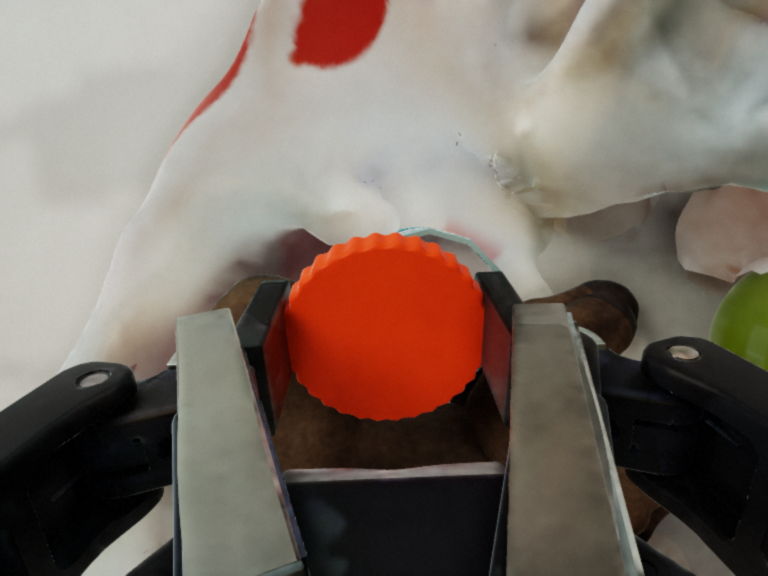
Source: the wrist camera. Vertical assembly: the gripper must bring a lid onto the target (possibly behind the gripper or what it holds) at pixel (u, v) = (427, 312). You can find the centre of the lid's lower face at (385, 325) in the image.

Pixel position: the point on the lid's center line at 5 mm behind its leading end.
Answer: (386, 335)
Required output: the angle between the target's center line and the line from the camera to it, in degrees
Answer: 15.5 degrees
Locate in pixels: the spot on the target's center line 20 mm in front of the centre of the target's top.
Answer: (435, 333)
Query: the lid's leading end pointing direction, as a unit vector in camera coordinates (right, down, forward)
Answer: [-0.02, -0.45, 0.89]
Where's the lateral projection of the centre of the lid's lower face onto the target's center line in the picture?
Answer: (430, 321)
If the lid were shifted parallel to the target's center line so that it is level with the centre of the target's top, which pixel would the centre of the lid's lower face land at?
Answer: (385, 316)
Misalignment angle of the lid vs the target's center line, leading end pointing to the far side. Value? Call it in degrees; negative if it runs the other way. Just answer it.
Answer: -14.9
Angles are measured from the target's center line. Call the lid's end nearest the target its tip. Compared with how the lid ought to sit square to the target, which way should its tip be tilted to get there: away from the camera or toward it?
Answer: Away from the camera
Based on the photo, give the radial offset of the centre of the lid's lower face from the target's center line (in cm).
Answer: 1.2 cm
